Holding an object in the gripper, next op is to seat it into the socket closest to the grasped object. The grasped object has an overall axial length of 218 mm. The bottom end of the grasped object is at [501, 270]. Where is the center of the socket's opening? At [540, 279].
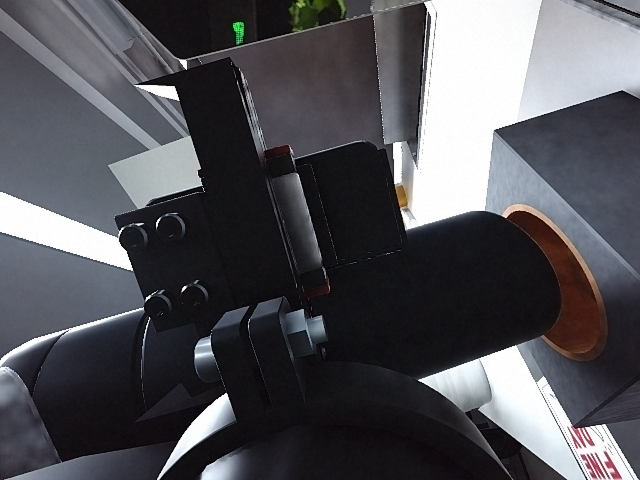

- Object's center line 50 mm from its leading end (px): [406, 302]
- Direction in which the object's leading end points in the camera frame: [0.95, -0.28, 0.12]
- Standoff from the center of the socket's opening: 12.0 mm
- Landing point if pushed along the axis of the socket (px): [528, 264]
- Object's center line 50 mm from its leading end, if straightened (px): [398, 295]

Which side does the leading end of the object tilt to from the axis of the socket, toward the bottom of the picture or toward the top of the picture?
Up

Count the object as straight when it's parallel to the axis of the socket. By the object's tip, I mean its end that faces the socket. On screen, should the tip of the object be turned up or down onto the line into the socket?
down

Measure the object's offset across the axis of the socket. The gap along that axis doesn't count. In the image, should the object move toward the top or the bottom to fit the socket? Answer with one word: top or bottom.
bottom

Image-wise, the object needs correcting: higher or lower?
Lower

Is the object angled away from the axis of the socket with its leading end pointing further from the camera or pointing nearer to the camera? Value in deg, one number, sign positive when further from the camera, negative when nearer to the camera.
15.1

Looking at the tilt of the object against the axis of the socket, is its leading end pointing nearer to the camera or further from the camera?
Further

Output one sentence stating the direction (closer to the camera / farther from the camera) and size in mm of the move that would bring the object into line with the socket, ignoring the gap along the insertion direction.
Move it 5.8 mm closer to the camera.

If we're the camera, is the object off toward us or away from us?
away from us
